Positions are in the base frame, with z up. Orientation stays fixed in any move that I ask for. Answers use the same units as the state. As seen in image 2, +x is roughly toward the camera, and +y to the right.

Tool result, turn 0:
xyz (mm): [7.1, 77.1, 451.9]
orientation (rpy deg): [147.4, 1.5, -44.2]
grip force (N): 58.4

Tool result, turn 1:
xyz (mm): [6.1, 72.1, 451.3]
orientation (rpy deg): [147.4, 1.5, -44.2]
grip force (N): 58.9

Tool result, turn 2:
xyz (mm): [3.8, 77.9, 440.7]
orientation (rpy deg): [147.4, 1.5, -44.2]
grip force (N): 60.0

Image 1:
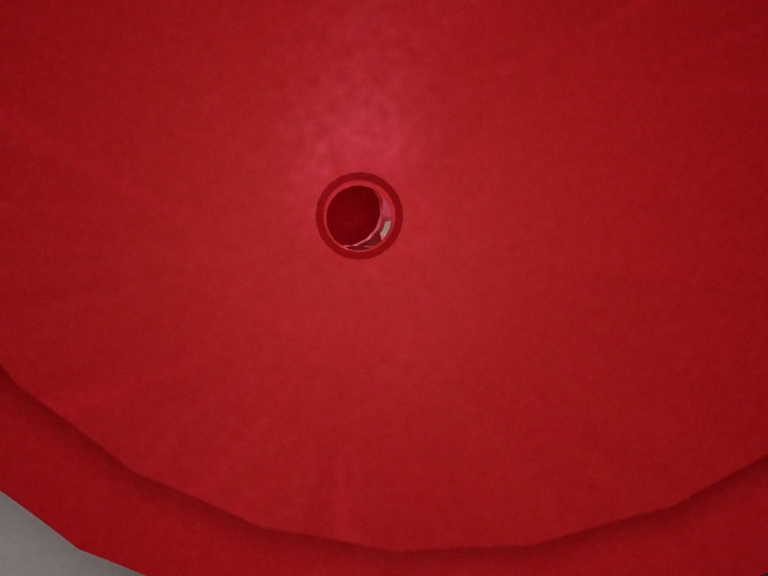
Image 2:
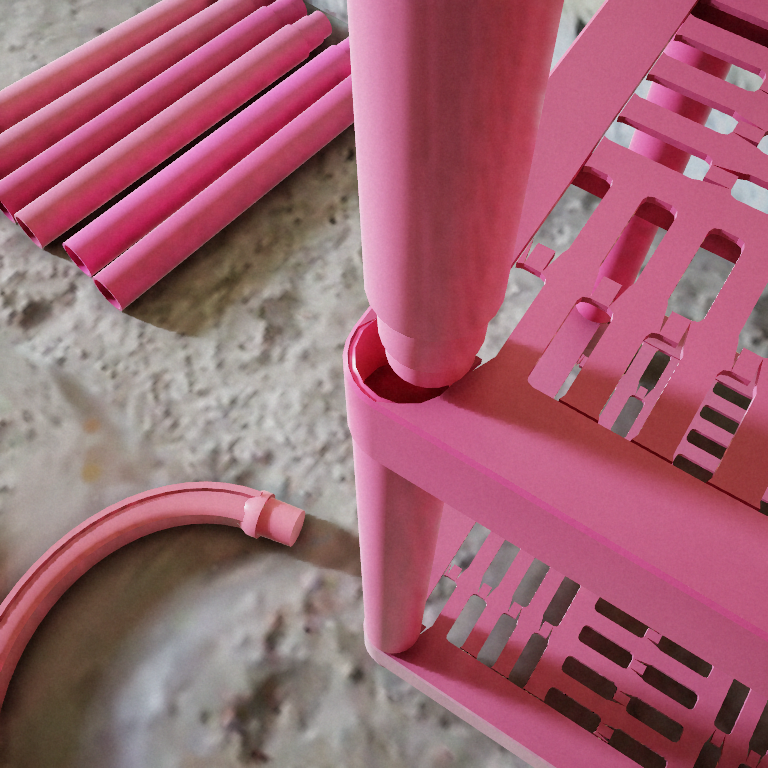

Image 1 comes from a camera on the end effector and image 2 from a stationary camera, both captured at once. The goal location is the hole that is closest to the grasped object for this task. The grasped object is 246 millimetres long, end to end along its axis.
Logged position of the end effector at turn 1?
[6.1, 72.1, 451.3]
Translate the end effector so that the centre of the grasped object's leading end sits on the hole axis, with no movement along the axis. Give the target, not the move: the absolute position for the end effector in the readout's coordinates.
[4.6, 73.6, 440.7]
